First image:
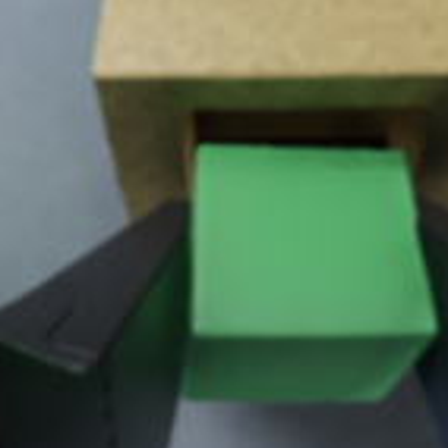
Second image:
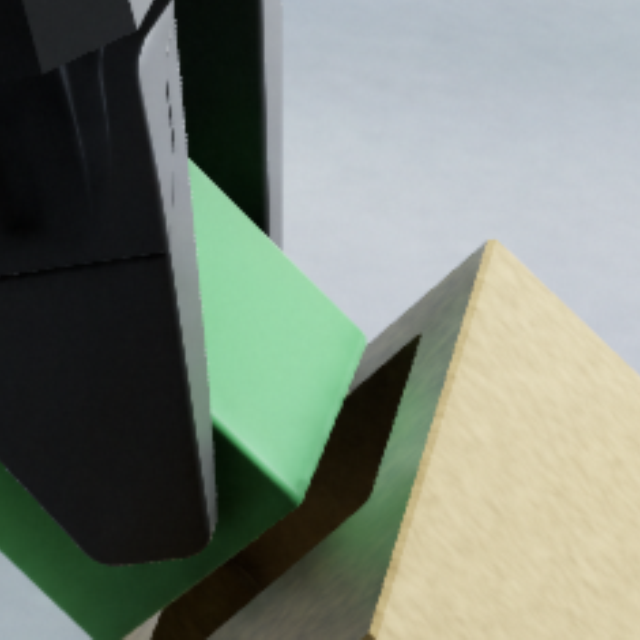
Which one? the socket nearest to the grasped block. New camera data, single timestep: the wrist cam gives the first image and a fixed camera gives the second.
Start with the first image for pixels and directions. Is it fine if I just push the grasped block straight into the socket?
No. Roll the grasped block 6.4° anticlockwise, as seen from its tail end. Shift the grasped block 0.002 m to the right and 0.002 m toward the viewer. Then guide it straight in.
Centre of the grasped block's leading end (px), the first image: (289, 190)
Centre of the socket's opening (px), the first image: (302, 172)
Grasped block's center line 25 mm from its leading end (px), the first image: (299, 345)
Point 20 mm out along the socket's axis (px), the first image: (309, 294)
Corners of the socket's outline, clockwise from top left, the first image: (179, 109), (435, 105), (398, 220), (191, 224)
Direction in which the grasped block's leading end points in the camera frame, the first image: [-0.01, -0.71, 0.70]
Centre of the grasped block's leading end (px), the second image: (249, 504)
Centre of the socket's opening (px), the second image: (276, 515)
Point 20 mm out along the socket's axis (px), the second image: (115, 364)
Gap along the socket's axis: 0.002 m
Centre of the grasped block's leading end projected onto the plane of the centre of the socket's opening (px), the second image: (264, 519)
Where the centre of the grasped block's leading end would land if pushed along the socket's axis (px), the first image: (289, 179)
